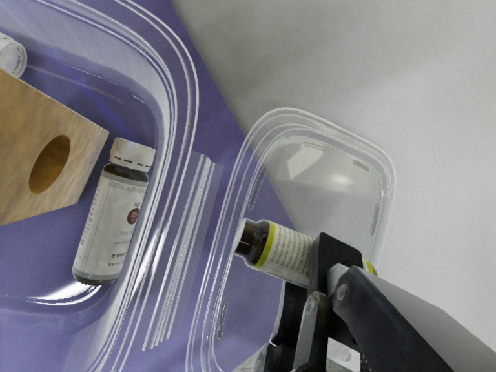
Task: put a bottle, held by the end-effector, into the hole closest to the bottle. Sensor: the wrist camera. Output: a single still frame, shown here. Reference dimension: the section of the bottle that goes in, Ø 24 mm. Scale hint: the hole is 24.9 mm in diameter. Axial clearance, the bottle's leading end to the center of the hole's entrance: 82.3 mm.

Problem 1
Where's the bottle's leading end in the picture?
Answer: [238, 235]

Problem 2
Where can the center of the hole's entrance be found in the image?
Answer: [51, 164]

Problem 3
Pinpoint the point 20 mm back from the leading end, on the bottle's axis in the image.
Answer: [276, 249]

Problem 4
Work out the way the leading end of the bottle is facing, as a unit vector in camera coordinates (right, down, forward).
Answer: [-0.92, -0.38, -0.11]

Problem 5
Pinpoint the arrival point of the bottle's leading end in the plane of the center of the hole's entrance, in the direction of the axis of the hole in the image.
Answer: [56, 165]

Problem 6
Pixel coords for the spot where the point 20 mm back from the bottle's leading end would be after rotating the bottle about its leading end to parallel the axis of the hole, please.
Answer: [274, 249]

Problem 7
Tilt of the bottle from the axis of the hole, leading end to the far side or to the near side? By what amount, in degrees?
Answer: 8° to the far side

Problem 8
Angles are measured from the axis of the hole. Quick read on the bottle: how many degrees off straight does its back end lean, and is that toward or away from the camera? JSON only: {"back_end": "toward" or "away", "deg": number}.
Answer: {"back_end": "toward", "deg": 8}

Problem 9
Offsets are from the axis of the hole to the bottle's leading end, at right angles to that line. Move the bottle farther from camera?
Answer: No

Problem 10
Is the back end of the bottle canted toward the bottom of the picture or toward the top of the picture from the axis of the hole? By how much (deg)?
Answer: 0°
